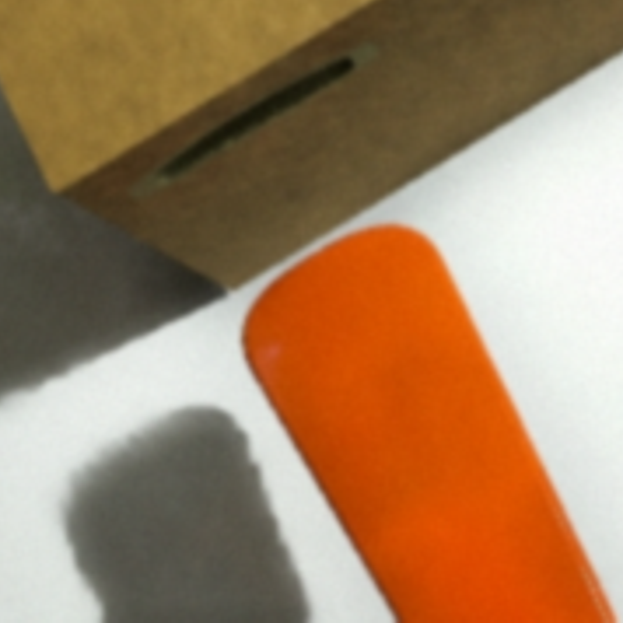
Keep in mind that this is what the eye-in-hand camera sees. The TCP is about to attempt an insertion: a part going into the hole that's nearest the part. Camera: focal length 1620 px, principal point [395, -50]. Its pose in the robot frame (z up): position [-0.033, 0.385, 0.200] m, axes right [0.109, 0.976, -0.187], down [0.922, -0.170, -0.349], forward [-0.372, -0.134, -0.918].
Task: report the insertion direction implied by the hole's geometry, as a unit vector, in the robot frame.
[-0.92, -0.40, 0.00]
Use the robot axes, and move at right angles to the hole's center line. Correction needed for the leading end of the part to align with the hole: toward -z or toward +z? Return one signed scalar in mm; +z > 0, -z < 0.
+10.3
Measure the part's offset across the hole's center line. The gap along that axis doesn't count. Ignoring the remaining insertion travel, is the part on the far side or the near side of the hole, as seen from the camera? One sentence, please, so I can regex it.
It is on the far side.
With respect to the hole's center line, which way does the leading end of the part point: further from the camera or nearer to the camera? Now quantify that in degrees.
0 deg
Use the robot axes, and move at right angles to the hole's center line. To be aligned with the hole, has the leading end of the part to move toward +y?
Yes
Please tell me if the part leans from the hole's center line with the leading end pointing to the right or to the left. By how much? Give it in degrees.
Right, 1 deg
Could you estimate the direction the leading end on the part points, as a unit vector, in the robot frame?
[-0.92, -0.38, 0.00]
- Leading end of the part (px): [315, 253]
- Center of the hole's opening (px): [251, 119]
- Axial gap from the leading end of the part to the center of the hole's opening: 12.5 mm
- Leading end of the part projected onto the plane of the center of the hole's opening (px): [260, 154]
